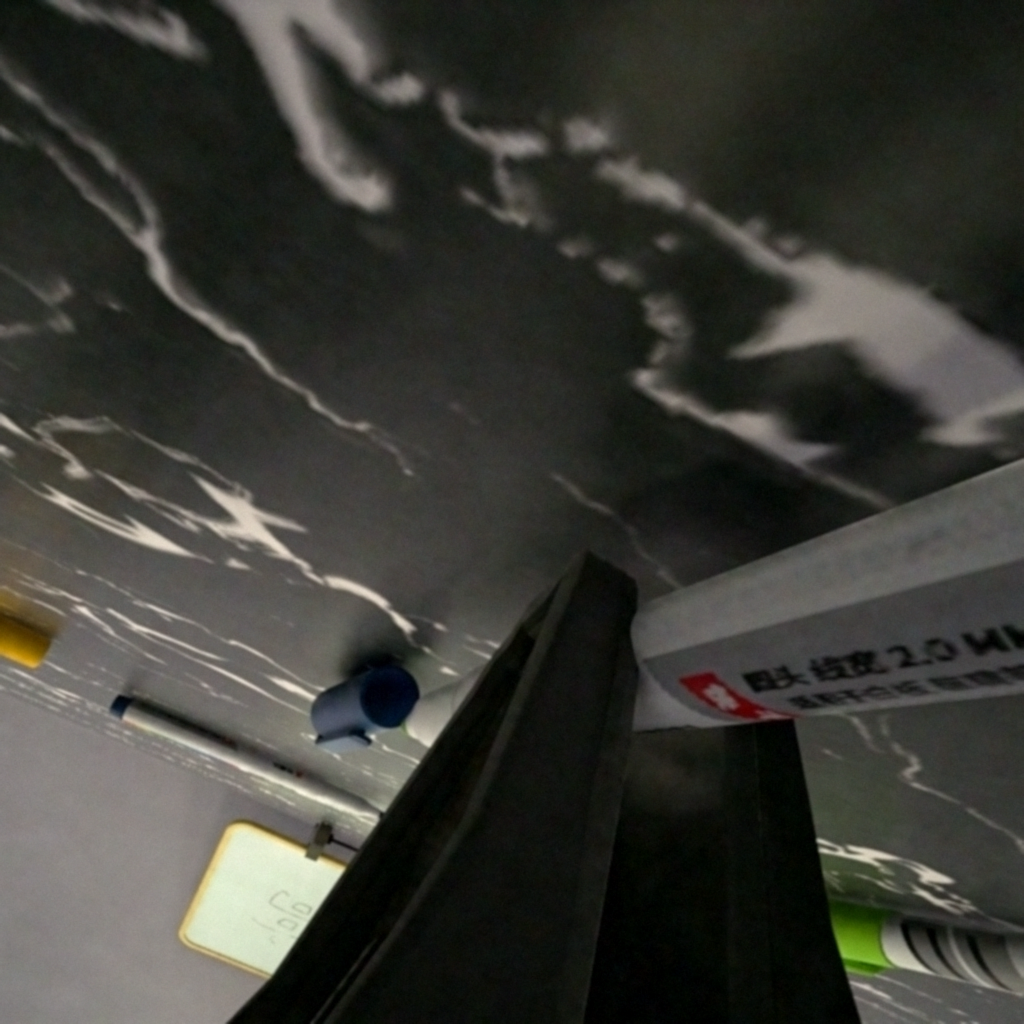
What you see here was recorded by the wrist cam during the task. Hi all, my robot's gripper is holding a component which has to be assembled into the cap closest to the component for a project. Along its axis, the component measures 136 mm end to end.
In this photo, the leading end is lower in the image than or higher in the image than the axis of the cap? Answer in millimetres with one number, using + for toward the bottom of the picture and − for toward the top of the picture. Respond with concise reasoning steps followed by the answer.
Leading end at (404,727), cap at (390,696)
Gap along the axis ≈ 14.3 mm
Pushed straight in, it lands at (379,733)
Its miss has a component of 32.3 px toward the bottom of the picture
Scale that way ≈ 5.98 px/mm
Offset = 32.3 / 5.98 = 5.4 mm
Final answer: 5.4
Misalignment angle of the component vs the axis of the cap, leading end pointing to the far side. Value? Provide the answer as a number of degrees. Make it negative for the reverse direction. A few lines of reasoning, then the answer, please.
Leading end at (404,727)
50 mm back along its center line: (541,695)
If it were straight, that would be at (546,697)
The difference has a component of 4.3 px to the near side
At about 8.72 px/mm, that's 4.3 / 8.72 = 0.5 mm
Its tail end leans asin(0.5 / 50) = 1° that way, so its leading end points to the far side
Final answer: 1
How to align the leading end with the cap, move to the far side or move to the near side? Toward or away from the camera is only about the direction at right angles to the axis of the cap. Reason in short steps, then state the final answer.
Leading end at (404,727), cap at (390,696)
Gap along the axis ≈ 14.3 mm
Pushed straight in, it lands at (379,733)
Its miss has a component of 19.2 px to the near side
Scale that way ≈ 5.76 px/mm
Offset = 19.2 / 5.76 = 3.3 mm
Final answer: Far side
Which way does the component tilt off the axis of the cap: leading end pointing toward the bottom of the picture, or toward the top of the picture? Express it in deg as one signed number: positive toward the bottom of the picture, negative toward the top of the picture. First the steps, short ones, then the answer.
Leading end at (404,727)
50 mm back along its center line: (541,695)
If it were straight, that would be at (546,697)
The difference has a component of 3.4 px toward the top of the picture
At about 9.96 px/mm, that's 3.4 / 9.96 = 0.3 mm
Its tail end leans asin(0.3 / 50) = 0° that way
Final answer: 0
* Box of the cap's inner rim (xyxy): [363, 669, 416, 724]
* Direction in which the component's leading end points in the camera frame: [-0.39, 0.29, 0.87]
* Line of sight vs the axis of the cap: 17°
